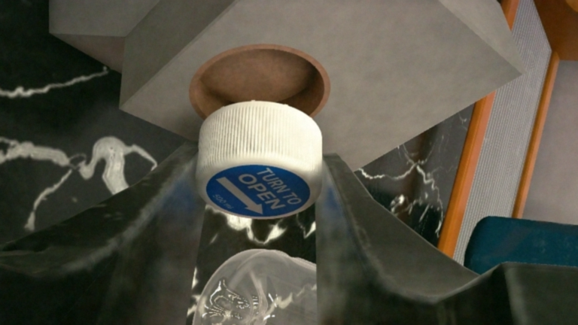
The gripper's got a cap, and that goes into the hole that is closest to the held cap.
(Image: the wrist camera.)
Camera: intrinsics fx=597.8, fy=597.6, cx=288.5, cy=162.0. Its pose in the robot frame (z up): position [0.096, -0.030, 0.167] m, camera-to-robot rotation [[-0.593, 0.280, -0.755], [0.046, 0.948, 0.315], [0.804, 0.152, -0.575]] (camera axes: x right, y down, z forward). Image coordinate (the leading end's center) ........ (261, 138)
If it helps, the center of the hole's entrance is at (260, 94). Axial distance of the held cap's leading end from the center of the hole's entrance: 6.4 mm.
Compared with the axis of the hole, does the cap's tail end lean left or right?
Left
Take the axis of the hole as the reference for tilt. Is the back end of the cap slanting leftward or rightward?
It slants leftward.
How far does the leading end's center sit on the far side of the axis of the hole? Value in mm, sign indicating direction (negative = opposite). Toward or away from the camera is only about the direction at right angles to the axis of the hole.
+9.3
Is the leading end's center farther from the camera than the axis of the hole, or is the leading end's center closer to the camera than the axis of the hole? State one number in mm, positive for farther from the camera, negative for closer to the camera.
+9.3
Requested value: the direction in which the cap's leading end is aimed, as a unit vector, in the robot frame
[-0.65, -0.62, -0.43]
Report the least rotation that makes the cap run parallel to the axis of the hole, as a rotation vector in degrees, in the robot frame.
[3, -4, 2]
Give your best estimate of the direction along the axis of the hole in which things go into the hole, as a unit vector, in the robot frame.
[-0.60, -0.62, -0.51]
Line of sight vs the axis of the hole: 50.3°
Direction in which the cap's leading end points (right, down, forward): [0.02, -0.84, 0.54]
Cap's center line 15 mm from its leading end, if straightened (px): (264, 189)
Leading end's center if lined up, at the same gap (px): (261, 115)
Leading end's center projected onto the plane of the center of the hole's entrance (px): (259, 117)
